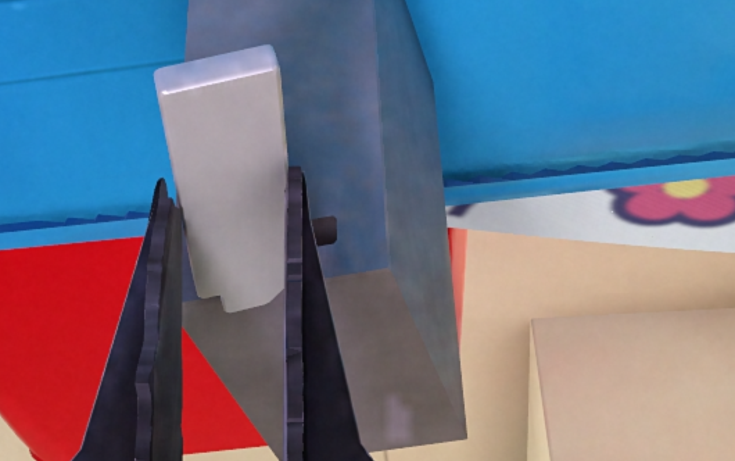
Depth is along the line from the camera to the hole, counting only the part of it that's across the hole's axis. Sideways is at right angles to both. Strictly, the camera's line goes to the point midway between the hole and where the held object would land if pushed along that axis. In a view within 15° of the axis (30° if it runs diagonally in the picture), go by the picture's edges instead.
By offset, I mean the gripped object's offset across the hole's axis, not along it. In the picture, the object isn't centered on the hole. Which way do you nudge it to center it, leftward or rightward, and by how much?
Rightward, 7.1 mm
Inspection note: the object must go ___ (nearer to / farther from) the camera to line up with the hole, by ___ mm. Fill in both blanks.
Farther from, 7.5 mm
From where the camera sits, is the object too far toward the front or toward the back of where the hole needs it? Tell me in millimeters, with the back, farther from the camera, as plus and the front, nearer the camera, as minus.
-7.5 mm
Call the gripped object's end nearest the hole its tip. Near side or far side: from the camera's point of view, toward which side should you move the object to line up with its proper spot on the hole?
Far side
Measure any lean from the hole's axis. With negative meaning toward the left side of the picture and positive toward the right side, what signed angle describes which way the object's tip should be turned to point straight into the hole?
+13°
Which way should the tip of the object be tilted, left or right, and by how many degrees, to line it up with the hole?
Right, 13 degrees
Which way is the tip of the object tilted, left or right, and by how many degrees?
Left, 13 degrees
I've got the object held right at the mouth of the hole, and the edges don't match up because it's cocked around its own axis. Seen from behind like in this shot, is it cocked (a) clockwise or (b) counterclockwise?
b
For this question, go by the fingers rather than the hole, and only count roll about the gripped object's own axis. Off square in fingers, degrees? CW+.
-15°
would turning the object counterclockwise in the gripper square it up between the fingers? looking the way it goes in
no
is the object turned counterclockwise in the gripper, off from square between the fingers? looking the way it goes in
yes
